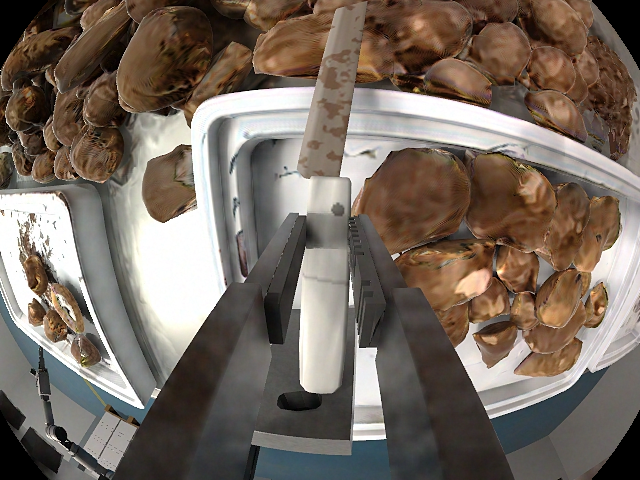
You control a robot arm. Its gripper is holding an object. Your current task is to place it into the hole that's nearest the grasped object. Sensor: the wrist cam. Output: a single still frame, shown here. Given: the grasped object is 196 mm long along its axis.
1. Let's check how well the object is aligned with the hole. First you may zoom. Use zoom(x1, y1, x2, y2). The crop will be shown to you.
zoom(190, 220, 420, 450)
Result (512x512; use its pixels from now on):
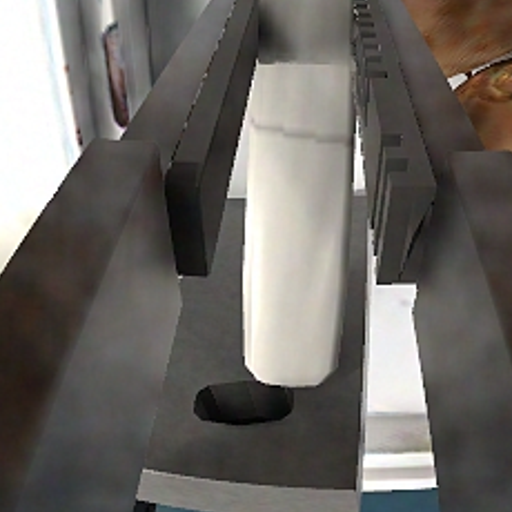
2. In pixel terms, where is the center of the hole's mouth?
(243, 402)
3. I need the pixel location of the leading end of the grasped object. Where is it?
(289, 381)
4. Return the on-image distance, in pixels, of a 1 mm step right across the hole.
4.4
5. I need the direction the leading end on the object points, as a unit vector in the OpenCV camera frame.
[-0.05, 0.99, 0.10]
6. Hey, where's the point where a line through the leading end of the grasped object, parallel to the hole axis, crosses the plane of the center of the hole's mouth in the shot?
(294, 401)
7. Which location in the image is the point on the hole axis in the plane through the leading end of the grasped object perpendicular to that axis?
(236, 382)
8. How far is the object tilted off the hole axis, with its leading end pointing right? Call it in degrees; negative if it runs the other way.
-13
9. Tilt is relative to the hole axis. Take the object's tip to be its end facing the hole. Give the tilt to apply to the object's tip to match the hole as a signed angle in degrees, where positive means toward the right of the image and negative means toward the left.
+13°
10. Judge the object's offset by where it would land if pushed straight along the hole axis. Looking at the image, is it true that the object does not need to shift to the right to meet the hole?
Yes
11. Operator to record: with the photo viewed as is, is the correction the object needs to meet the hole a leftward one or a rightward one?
Leftward
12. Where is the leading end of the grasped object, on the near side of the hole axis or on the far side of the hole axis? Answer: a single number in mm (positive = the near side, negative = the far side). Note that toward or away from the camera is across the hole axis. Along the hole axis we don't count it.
3
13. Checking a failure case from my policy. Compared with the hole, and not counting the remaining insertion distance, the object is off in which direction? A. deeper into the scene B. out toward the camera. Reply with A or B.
B
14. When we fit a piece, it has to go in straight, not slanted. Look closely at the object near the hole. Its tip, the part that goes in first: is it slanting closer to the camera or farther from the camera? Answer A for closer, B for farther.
A
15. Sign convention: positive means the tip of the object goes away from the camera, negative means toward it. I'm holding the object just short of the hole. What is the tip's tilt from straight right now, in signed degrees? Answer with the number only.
-12
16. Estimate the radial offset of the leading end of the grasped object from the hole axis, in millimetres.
12 mm
